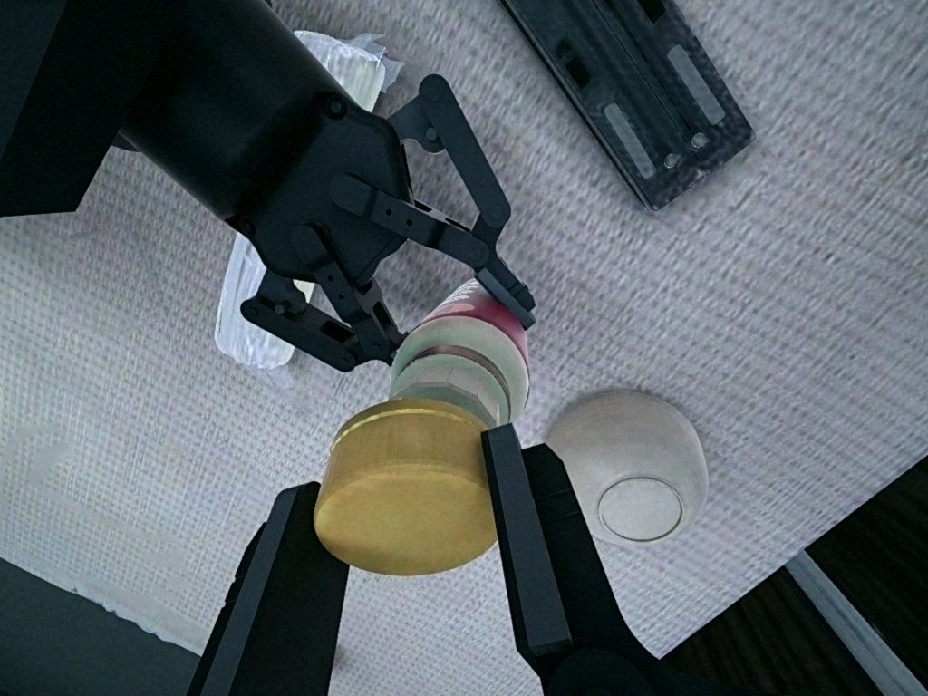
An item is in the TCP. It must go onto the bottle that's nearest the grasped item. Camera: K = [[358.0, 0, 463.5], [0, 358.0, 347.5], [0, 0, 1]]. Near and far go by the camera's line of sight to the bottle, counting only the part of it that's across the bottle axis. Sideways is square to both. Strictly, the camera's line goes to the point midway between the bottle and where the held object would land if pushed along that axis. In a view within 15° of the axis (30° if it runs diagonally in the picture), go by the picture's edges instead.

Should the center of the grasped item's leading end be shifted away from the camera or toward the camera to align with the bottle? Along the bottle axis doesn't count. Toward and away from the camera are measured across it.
Away

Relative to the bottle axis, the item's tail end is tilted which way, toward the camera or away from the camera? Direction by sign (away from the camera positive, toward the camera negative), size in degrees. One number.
10

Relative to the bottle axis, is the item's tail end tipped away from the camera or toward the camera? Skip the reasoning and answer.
Away

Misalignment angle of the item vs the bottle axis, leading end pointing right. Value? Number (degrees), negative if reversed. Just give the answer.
-16

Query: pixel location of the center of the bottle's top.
[438, 437]

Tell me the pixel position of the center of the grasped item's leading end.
[415, 459]

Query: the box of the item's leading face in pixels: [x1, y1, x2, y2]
[331, 397, 496, 507]

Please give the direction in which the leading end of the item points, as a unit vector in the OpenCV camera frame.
[-0.07, -0.55, 0.83]

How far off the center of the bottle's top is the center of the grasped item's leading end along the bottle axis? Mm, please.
13.1 mm

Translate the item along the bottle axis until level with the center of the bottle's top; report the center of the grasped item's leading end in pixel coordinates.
[428, 431]

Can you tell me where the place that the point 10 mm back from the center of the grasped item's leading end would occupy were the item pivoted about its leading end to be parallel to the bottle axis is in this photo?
[403, 487]
